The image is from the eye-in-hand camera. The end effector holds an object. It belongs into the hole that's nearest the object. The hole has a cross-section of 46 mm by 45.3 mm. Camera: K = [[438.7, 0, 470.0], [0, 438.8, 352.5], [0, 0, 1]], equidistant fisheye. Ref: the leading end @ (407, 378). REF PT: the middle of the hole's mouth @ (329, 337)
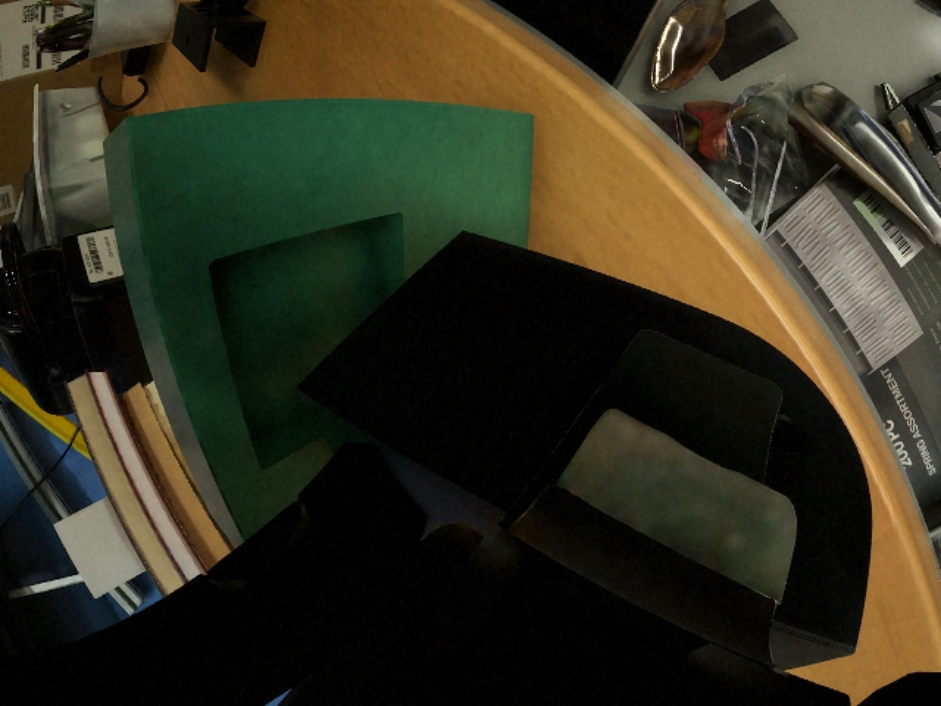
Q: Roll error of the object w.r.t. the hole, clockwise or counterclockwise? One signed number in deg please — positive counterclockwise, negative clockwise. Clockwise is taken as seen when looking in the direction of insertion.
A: 18
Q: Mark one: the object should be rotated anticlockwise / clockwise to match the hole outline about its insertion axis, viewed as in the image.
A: clockwise
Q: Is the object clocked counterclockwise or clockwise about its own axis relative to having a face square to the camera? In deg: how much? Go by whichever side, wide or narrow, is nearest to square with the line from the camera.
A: clockwise, 31°
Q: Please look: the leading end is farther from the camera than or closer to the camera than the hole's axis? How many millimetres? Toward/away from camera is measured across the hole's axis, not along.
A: farther, 8.5 mm
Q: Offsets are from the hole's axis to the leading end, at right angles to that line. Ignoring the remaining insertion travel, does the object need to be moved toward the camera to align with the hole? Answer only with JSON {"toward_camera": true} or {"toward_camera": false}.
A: {"toward_camera": true}
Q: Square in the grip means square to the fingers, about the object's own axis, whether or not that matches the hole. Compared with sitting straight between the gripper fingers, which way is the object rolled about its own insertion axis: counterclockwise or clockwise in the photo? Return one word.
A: counterclockwise
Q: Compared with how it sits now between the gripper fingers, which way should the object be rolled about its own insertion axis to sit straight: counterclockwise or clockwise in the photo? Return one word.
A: clockwise
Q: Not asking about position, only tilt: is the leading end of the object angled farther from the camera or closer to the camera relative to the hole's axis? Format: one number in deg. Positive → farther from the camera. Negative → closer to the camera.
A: -10
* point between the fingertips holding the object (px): (657, 471)
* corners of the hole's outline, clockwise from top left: (206, 261), (402, 211), (410, 384), (261, 471)
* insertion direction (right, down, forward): [-0.79, -0.30, 0.53]
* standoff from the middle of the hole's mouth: 16.9 mm
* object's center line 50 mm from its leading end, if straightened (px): (651, 486)
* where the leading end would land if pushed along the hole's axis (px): (353, 352)
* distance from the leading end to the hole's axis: 8.5 mm
